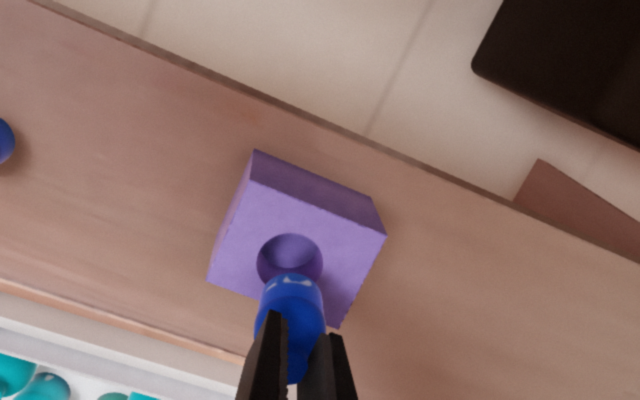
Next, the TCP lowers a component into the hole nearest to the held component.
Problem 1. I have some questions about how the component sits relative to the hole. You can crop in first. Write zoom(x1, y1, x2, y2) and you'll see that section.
zoom(200, 200, 400, 400)
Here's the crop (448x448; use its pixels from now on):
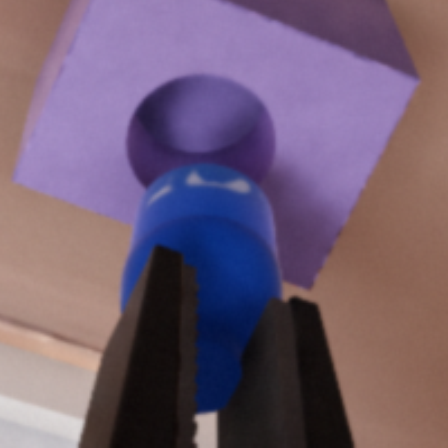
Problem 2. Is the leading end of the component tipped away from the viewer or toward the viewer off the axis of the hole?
Toward
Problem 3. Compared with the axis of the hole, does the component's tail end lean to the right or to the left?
Left
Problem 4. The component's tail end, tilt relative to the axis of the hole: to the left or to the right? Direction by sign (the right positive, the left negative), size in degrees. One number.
-2
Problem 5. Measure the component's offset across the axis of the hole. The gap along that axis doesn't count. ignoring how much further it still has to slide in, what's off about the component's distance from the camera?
it's too far
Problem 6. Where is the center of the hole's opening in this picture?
(201, 143)
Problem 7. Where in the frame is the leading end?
(204, 220)
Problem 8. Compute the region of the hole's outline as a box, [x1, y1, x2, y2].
[126, 74, 275, 210]
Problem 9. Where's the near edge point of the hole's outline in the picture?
(198, 74)
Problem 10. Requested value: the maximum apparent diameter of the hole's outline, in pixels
150 px
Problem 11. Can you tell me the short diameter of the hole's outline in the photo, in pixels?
135 px
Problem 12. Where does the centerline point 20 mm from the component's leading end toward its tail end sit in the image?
(201, 291)
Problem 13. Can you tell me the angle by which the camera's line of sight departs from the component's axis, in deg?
34°
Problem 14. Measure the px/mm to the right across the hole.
5.5
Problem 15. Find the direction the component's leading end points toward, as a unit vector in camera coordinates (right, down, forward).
[-0.02, -0.42, 0.91]
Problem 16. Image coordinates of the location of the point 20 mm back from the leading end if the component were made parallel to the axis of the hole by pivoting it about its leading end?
(206, 281)
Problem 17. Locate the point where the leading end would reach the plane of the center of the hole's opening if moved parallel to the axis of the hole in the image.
(202, 174)
